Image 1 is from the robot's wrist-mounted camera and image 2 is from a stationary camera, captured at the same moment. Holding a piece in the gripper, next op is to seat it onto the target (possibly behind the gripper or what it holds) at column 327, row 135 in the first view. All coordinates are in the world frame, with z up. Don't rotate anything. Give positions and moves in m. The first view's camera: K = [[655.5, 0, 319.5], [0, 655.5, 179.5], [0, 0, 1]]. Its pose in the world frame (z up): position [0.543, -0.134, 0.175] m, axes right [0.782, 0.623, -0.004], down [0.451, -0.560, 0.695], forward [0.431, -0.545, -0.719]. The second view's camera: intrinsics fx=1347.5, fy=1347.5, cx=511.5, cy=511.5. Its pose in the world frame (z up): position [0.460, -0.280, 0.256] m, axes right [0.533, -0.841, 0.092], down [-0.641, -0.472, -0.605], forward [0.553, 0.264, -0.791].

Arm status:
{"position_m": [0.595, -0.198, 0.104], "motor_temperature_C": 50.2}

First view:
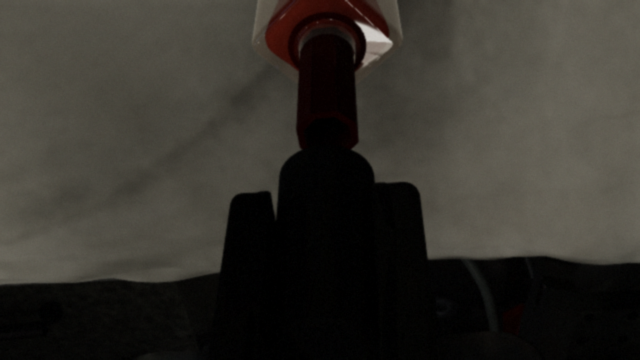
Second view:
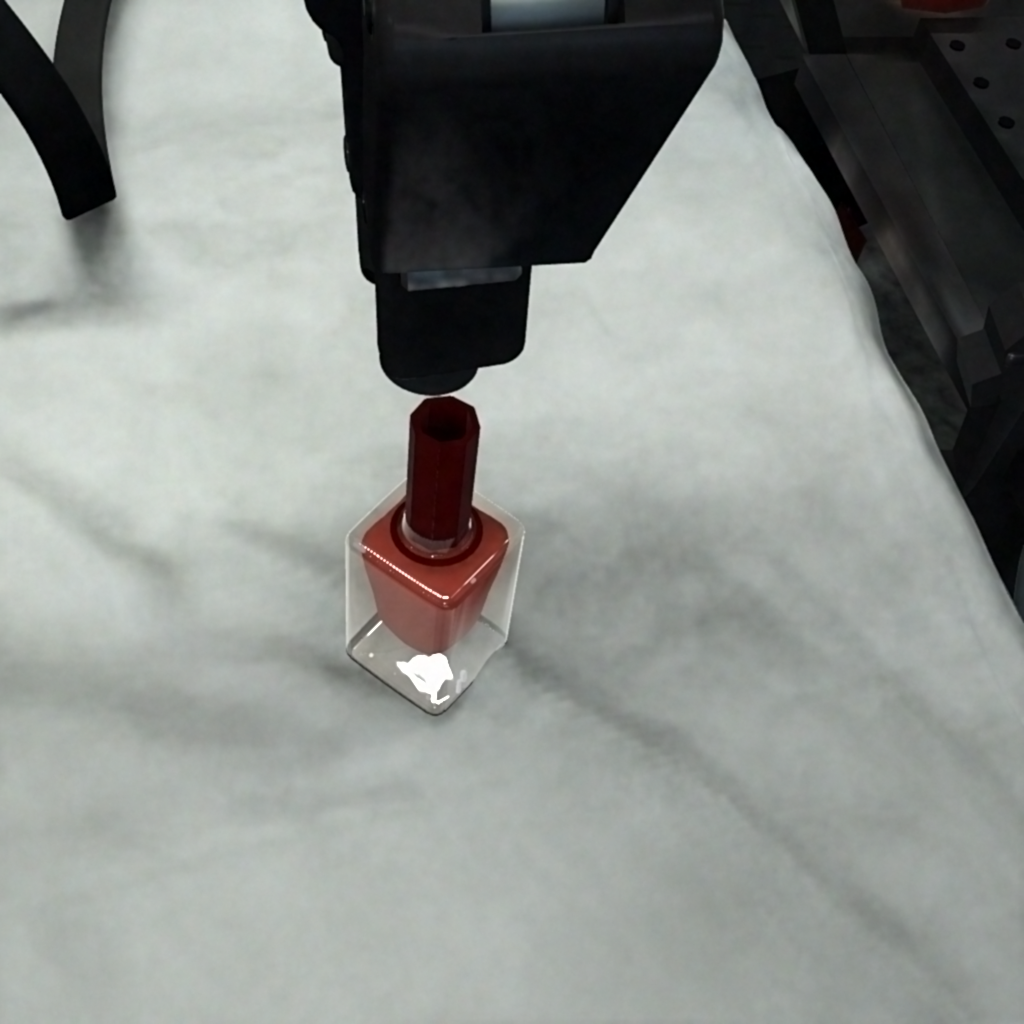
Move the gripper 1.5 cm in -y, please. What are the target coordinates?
[0.595, -0.213, 0.104]
